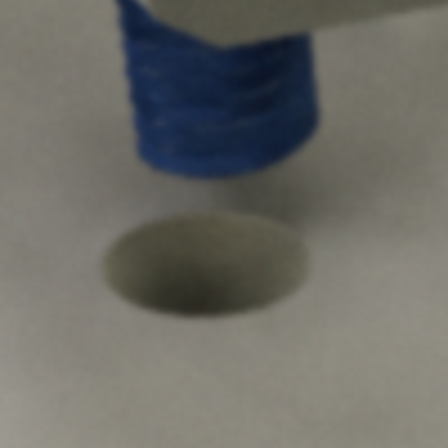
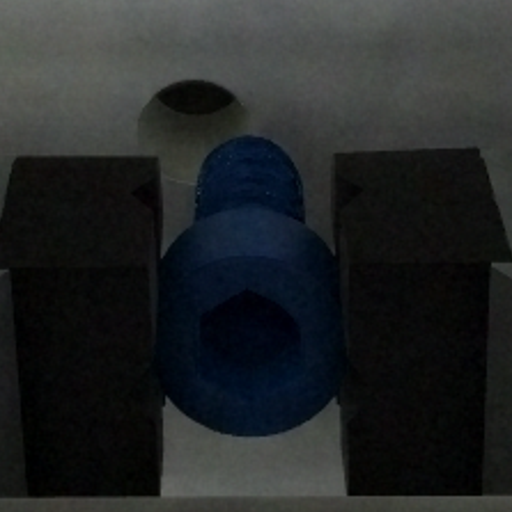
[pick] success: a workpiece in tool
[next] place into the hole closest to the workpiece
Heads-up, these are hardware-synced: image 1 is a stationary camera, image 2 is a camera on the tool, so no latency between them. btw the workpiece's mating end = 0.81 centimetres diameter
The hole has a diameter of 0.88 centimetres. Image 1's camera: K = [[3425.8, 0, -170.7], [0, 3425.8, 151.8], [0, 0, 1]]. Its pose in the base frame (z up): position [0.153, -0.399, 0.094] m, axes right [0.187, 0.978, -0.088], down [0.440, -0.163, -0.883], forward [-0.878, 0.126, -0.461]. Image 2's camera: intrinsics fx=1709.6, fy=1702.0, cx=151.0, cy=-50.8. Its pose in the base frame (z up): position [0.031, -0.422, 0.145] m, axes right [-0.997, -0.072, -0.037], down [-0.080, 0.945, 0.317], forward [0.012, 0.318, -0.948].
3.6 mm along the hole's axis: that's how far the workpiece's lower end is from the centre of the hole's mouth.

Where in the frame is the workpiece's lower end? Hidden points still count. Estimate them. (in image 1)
[228, 131]

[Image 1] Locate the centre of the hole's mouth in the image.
[207, 261]

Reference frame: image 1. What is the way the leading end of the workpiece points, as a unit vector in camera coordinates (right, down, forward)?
[0.16, 0.85, 0.49]

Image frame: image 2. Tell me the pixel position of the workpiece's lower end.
[249, 185]

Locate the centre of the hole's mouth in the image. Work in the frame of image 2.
[194, 133]

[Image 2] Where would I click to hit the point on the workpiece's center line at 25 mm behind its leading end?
[249, 328]

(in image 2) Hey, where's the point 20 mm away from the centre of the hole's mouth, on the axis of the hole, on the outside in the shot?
[190, 254]

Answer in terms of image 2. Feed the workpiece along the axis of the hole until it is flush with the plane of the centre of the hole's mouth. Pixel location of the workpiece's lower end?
[248, 165]

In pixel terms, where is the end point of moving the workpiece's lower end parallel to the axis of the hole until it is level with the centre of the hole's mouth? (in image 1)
[230, 204]

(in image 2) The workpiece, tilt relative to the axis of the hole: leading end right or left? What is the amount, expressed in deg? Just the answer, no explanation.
Right, 1 degree

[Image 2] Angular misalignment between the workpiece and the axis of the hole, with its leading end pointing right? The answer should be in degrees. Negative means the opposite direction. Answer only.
1

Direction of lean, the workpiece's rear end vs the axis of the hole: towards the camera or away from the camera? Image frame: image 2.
Towards

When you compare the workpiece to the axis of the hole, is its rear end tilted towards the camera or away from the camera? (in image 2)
Towards

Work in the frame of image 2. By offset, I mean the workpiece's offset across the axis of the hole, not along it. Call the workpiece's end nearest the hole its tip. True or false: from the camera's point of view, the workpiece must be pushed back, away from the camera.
False

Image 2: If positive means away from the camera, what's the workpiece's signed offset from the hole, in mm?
+2.8 mm
